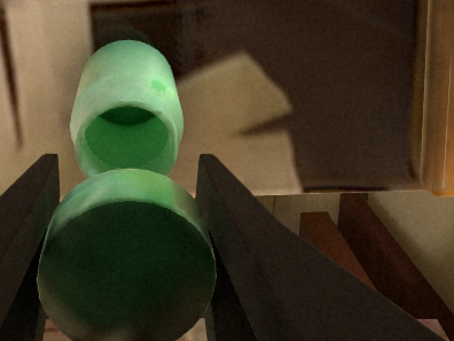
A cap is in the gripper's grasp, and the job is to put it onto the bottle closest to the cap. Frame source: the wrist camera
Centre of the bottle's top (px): (127, 149)
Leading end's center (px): (127, 240)
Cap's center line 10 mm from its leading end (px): (127, 277)
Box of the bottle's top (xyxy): [74, 100, 178, 196]
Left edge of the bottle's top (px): (74, 150)
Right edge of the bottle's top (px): (179, 148)
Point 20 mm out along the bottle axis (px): (127, 194)
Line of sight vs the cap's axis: 35°
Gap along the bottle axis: 32.0 mm
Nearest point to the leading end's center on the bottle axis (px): (127, 230)
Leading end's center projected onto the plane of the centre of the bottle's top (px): (127, 157)
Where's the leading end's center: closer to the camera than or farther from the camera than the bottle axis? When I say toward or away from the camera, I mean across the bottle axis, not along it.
Farther
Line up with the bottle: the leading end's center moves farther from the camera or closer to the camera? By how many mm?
Closer, 2.1 mm
